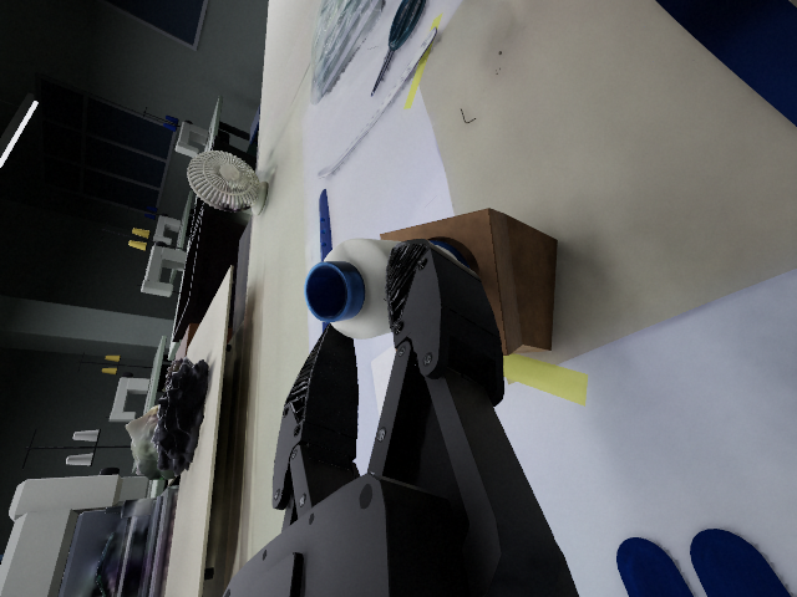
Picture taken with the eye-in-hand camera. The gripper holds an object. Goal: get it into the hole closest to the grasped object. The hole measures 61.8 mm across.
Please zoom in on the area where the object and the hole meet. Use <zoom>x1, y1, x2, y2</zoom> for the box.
<zoom>310, 130, 530, 350</zoom>
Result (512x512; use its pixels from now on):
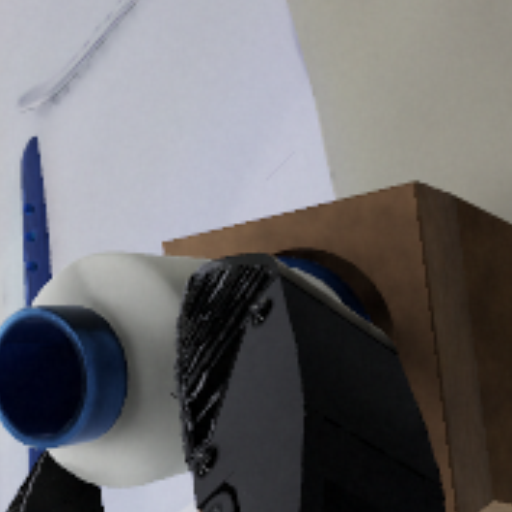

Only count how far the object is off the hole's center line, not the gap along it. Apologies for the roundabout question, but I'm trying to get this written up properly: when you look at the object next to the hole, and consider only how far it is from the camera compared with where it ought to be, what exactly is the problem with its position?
It's too far from the camera

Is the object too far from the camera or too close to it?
Too far from the camera, by 2.8 mm.
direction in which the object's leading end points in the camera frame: [0.53, -0.09, 0.84]
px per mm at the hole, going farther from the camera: 2.9
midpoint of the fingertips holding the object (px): (137, 360)
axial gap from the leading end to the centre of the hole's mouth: 2.7 mm
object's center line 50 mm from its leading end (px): (200, 363)
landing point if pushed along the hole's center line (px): (291, 353)
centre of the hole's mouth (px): (299, 350)

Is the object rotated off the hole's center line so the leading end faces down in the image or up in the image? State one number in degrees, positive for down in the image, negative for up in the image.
0

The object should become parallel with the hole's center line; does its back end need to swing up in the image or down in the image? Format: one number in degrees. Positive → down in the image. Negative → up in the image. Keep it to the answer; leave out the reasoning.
0
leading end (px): (287, 353)
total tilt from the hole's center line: 0°
